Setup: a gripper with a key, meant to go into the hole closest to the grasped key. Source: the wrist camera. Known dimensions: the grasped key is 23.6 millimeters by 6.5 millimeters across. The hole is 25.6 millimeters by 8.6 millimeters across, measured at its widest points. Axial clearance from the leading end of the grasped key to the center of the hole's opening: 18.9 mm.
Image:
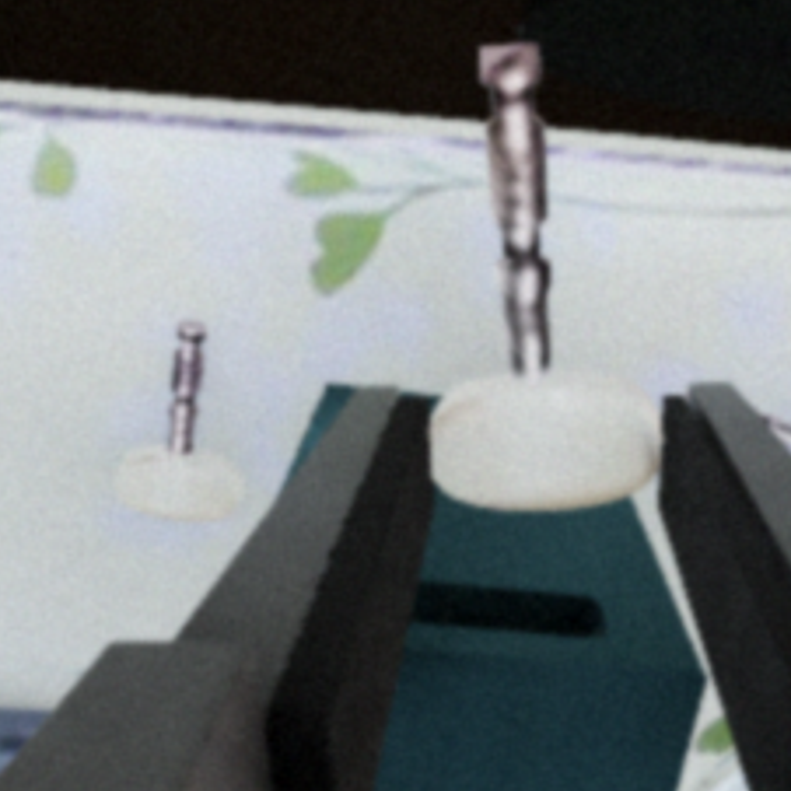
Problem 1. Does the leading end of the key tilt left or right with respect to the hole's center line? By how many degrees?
12.5° right
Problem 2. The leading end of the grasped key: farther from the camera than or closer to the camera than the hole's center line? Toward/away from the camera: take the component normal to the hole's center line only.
Closer
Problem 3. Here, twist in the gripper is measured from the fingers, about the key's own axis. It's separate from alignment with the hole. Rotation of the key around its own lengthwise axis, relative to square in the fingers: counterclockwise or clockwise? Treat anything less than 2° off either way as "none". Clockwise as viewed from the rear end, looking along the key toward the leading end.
none
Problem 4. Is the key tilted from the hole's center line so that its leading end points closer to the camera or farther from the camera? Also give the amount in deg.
2.4° farther
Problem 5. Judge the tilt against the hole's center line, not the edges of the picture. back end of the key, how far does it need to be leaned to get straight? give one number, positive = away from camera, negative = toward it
+2.4°
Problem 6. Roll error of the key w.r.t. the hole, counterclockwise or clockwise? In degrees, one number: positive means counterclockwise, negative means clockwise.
-4.7
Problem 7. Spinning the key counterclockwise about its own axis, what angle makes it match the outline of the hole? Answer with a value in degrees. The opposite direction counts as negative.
+4.7
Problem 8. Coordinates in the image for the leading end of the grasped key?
(549, 500)
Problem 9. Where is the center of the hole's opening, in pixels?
(499, 608)
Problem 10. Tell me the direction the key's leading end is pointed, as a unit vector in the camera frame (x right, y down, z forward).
[0.07, 0.94, 0.34]
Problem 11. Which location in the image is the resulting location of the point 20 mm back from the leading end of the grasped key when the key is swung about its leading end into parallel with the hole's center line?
(582, 315)
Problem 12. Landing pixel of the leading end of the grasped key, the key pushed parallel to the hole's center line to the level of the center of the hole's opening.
(522, 651)
